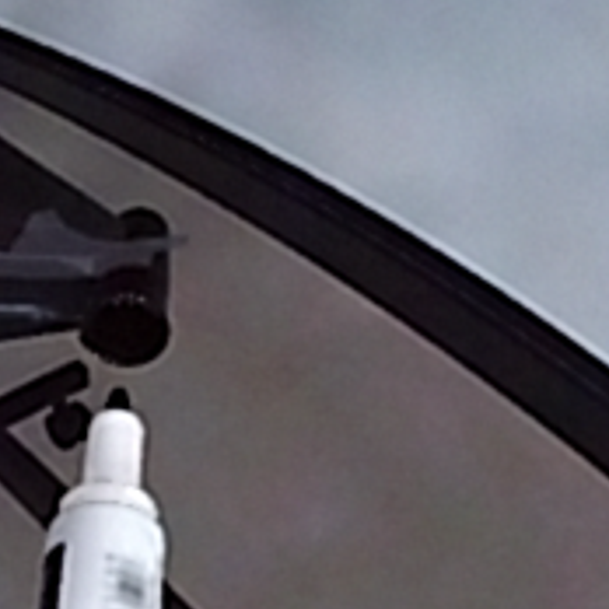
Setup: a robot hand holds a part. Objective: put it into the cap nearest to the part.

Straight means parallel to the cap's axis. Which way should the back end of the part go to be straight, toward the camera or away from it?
Toward the camera, by 10°.

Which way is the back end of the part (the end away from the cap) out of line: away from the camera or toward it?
Away from the camera

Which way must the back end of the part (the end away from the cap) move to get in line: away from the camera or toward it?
Toward it

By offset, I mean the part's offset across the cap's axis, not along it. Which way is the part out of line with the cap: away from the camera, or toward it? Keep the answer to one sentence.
It is out of line toward the camera.

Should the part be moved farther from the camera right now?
Yes
